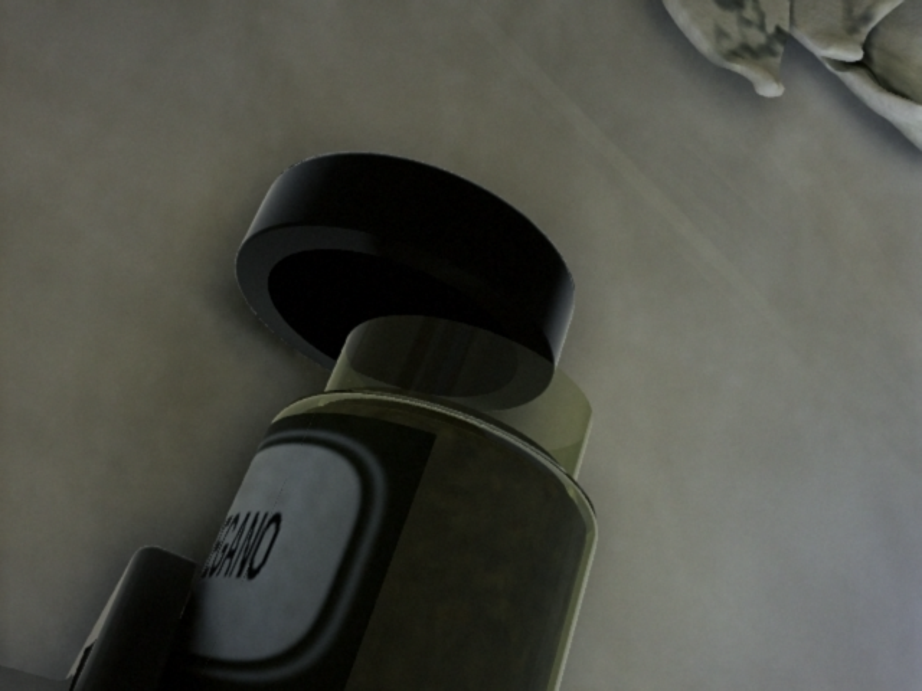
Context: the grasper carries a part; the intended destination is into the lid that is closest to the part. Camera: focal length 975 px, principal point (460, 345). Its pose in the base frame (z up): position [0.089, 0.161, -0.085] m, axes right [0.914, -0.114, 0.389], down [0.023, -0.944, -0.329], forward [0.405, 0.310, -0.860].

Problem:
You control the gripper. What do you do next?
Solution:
Move the part 12.2 mm left and 2.5 mm closer to the camera. Then slide it straight in.
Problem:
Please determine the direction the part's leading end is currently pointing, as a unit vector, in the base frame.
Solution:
[0.45, 0.89, 0.00]
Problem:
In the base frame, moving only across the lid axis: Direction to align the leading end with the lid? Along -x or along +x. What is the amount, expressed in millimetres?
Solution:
11.1 mm -x
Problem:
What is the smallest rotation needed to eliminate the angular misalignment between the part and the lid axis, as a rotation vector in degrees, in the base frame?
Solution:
[0, 0, 0]
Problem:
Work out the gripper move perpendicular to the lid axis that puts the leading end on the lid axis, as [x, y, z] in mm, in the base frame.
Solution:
[-11.1, 5.5, -0.3]
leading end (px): (466, 388)
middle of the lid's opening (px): (391, 330)
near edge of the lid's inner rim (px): (409, 265)
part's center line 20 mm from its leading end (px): (417, 525)
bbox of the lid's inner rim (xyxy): [266, 249, 517, 396]
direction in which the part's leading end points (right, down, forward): [0.31, -0.83, 0.46]
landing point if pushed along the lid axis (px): (473, 369)
